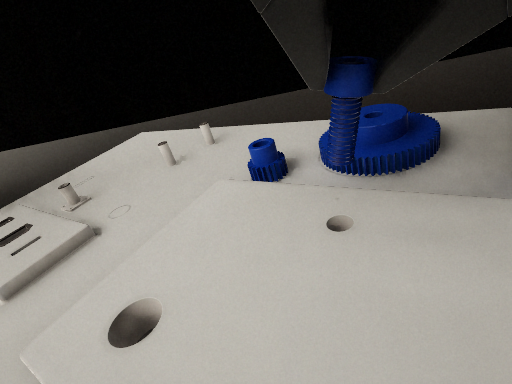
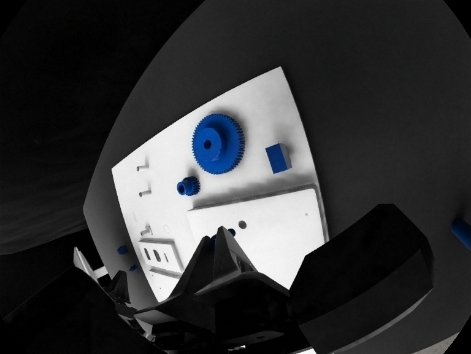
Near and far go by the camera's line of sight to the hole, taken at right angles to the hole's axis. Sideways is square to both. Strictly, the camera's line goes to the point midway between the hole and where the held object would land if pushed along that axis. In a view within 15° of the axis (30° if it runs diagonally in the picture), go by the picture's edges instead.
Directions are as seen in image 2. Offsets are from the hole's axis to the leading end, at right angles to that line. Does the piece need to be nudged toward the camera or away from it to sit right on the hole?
Away from it
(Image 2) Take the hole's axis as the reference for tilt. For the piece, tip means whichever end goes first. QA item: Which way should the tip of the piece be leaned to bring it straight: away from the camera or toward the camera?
The tip should be leaned 14° toward the camera.
